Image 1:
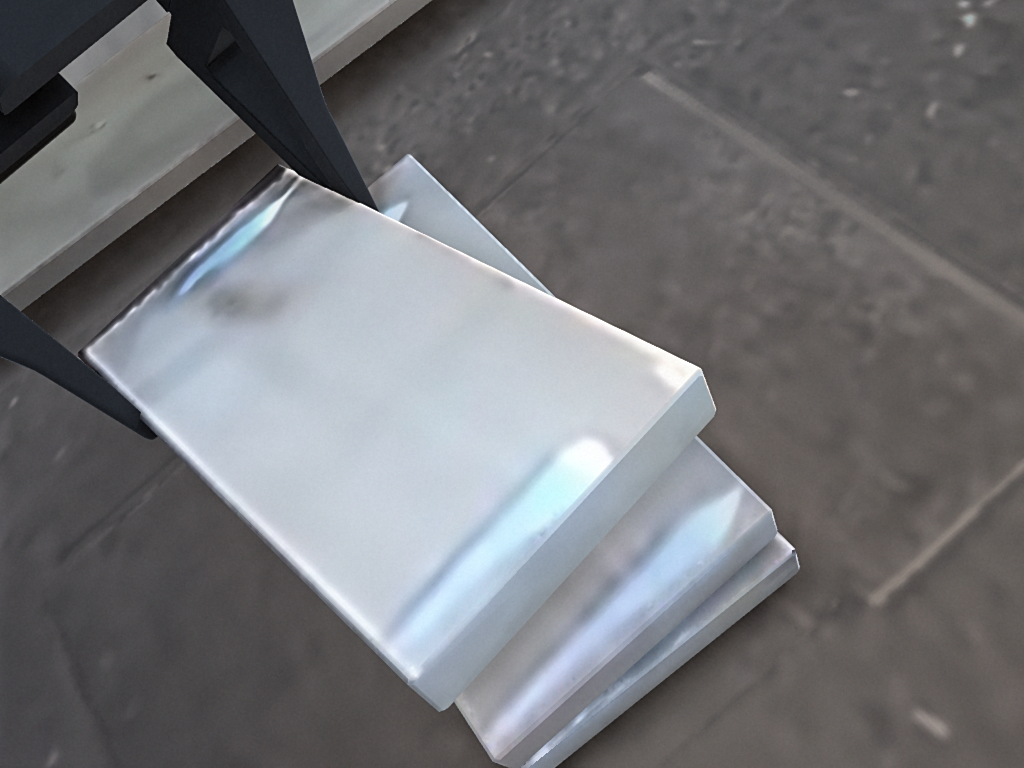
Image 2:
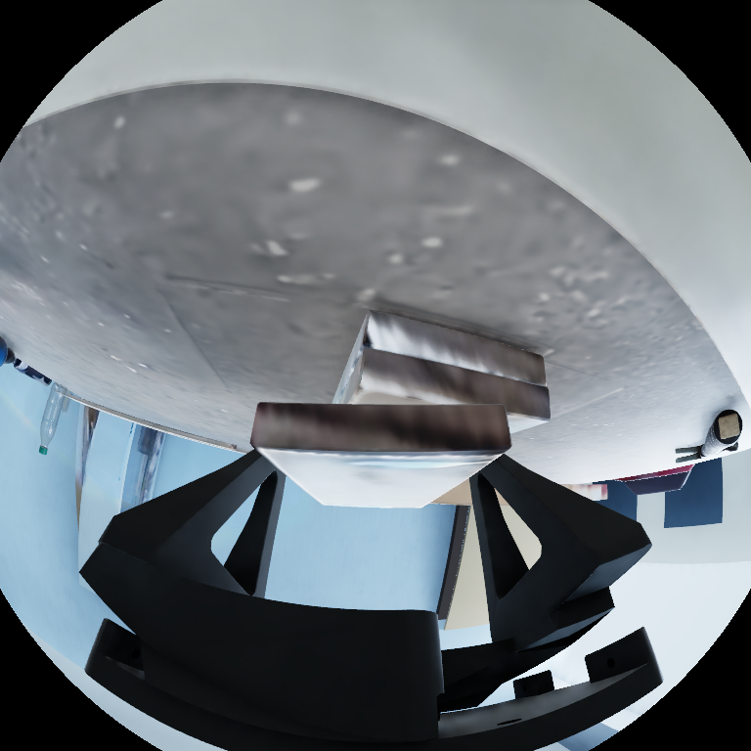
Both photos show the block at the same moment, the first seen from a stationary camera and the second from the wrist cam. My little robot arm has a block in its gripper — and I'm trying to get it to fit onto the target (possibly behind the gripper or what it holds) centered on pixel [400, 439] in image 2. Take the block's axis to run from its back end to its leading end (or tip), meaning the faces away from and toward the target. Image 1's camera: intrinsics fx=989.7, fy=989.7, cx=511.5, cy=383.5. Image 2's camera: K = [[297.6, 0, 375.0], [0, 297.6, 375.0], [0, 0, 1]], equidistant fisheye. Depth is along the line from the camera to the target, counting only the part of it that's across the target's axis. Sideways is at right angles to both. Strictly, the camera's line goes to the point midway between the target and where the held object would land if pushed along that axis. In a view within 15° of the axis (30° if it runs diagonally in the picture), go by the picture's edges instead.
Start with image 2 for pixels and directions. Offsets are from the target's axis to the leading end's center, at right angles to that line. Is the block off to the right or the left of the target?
It's off to the left.

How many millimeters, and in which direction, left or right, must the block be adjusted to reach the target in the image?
12.2 mm, right

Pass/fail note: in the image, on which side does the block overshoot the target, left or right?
Left

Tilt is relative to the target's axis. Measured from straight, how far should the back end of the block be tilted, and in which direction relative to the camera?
9.2°, away from the camera

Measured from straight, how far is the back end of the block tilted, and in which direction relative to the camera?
9.2°, toward the camera

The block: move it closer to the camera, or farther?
Farther

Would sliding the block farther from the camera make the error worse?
No

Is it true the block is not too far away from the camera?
Yes

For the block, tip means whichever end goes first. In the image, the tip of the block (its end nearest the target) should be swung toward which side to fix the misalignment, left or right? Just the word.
right

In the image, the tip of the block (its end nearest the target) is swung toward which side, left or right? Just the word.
left

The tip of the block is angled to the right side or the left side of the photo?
It is angled to the left side.
